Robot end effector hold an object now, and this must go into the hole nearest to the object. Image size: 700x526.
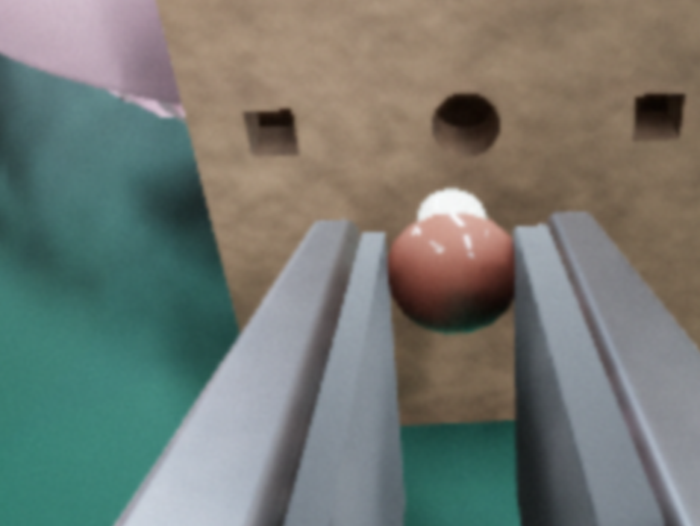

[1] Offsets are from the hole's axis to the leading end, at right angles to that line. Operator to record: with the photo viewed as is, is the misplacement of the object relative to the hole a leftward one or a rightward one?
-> Leftward
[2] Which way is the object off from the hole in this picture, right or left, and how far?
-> Left, 2 mm
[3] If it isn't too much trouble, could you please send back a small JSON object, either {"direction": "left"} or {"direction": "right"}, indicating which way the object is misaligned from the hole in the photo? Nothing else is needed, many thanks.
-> {"direction": "left"}
